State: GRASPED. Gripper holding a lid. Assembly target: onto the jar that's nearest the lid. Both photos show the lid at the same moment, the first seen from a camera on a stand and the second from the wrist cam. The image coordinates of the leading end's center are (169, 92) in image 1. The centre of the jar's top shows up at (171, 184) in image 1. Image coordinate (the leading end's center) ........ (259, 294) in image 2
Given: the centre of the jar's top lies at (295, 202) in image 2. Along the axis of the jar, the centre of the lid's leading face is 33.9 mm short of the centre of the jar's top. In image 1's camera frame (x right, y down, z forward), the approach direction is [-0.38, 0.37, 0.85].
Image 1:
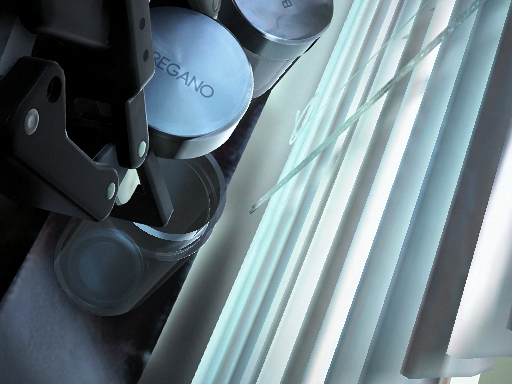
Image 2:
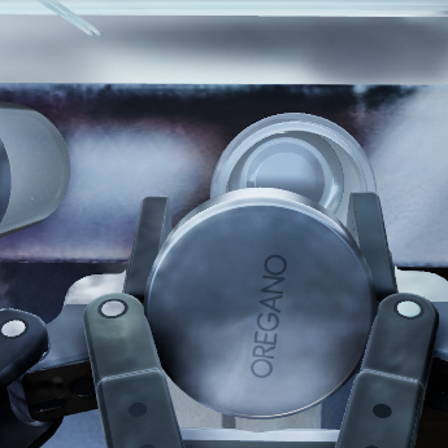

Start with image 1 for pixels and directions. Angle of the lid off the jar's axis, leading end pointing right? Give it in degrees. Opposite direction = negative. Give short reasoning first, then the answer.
Leading end at (169, 92)
10 mm back along its center line: (176, 75)
If it were straight, that would be at (179, 76)
The difference has a component of 2.9 px left
At about 3.4 px/mm, that's 2.9 / 3.4 = 0.9 mm
Its tail end leans asin(0.9 / 10) = 5° that way, so its leading end points right
=> +5
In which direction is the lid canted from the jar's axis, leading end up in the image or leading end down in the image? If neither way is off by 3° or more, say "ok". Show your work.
Leading end at (169, 92)
10 mm back along its center line: (176, 75)
If it were straight, that would be at (179, 76)
The difference has a component of 0.8 px up in the image
At about 3.03 px/mm, that's 0.8 / 3.03 = 0.3 mm
Its tail end leans asin(0.3 / 10) = 2° that way, so its leading end points down in the image
=> ok
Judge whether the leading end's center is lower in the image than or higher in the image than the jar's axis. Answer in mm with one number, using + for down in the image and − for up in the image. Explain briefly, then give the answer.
Leading end at (169, 92), jar at (171, 184)
Gap along the axis ≈ 33.9 mm
Pushed straight on, it lands at (137, 140)
Its miss has a component of 38.5 px up in the image
Scale that way ≈ 2.79 px/mm
Offset = 38.5 / 2.79 = 13.8 mm
=> -13.8
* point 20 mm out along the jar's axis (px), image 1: (191, 160)
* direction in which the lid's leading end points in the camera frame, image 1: [-0.30, 0.41, 0.86]
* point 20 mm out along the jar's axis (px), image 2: (299, 209)
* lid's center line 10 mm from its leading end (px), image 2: (259, 308)
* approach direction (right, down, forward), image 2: [0.04, -0.19, 0.98]
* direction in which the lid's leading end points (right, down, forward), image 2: [0.03, -0.28, 0.96]
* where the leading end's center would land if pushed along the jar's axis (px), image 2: (259, 268)
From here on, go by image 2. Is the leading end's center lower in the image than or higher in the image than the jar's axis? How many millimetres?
lower, 16.3 mm
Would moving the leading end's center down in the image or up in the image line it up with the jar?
up
